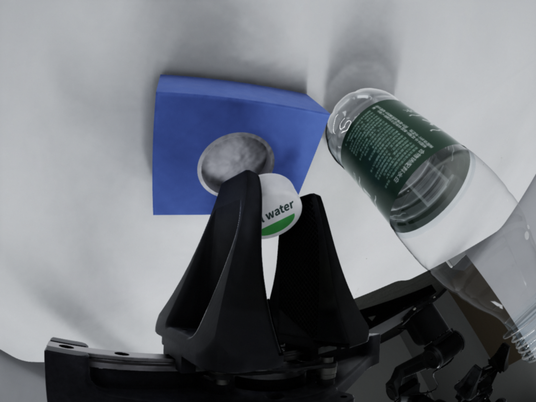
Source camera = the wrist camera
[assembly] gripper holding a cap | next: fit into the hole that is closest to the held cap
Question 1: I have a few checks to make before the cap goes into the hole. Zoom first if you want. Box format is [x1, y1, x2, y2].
[160, 80, 320, 240]
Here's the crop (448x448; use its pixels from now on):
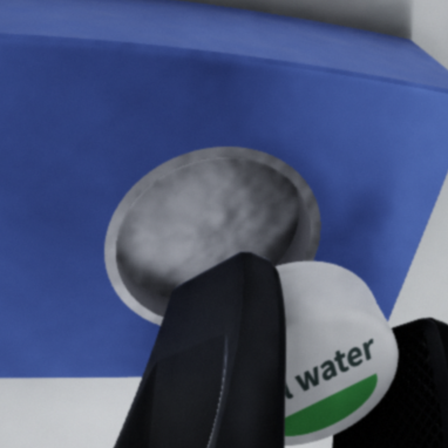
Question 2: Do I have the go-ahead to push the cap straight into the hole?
No. Move the cap 0.0064 m to the left and 0.0083 m nearer to the camera. Then slide it straight in.
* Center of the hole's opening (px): (215, 246)
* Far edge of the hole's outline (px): (244, 314)
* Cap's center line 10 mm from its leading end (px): (307, 375)
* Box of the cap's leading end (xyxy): [200, 260, 375, 400]
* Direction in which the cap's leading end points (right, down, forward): [-0.29, -0.65, 0.70]
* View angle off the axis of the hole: 36°
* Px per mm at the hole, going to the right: 5.4
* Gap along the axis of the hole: 0.0209 m
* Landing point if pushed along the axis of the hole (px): (259, 265)
